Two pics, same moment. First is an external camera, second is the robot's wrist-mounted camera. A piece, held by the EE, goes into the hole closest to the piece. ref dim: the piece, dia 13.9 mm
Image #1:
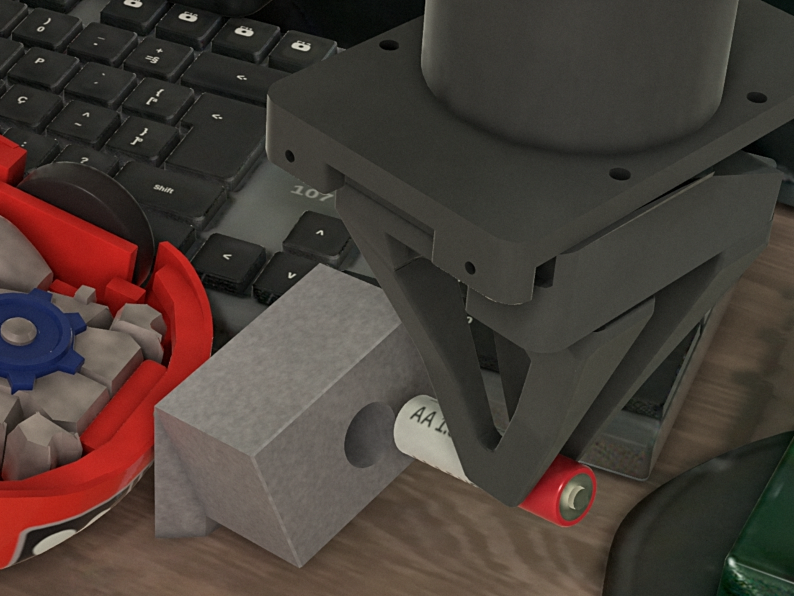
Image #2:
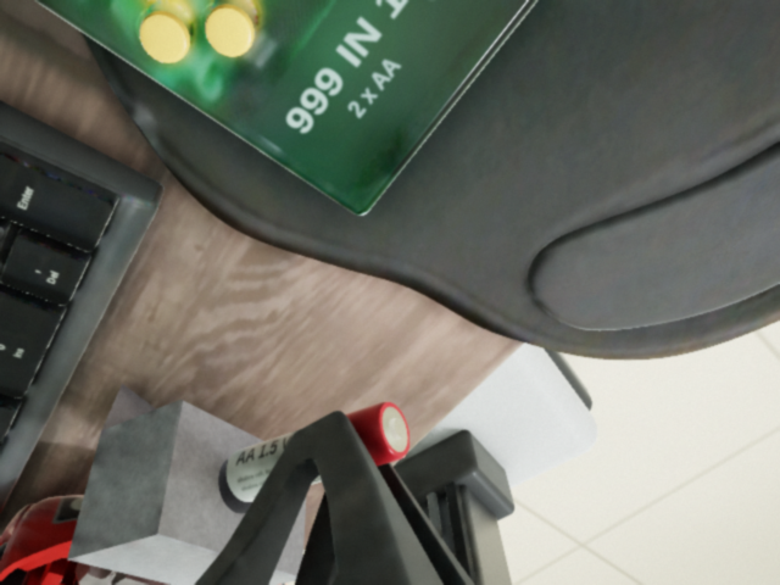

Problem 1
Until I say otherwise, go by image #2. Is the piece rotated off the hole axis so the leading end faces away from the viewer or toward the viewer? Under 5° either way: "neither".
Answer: neither
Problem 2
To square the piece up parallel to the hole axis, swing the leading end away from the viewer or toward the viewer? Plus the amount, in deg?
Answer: Toward, 1°
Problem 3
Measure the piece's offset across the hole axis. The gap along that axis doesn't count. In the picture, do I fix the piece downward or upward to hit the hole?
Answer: Fix it downward in the picture.
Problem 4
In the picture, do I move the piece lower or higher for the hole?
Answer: Move it lower in the picture.
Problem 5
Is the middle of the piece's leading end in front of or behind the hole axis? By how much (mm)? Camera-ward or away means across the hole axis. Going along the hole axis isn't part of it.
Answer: In front, 6.7 mm
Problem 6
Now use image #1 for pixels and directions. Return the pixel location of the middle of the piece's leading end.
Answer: (414, 423)
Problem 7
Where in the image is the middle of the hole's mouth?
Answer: (370, 434)
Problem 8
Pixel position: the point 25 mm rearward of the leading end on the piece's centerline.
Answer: (494, 459)
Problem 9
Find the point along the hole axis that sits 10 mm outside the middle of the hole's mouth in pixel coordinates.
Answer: (400, 449)
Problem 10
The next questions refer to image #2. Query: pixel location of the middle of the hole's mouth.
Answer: (239, 484)
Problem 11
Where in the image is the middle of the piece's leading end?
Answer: (243, 475)
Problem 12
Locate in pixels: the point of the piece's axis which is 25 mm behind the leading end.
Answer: (316, 453)
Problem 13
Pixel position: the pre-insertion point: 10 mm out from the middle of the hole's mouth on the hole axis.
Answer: (266, 476)
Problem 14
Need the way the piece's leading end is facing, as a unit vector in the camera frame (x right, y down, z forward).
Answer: [-0.83, 0.35, 0.43]
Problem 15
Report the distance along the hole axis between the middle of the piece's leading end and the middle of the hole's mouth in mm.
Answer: 8.4 mm
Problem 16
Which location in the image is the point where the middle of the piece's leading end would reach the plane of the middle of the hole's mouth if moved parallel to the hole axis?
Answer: (221, 482)
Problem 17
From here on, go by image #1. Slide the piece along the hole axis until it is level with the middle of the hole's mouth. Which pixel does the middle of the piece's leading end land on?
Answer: (388, 411)
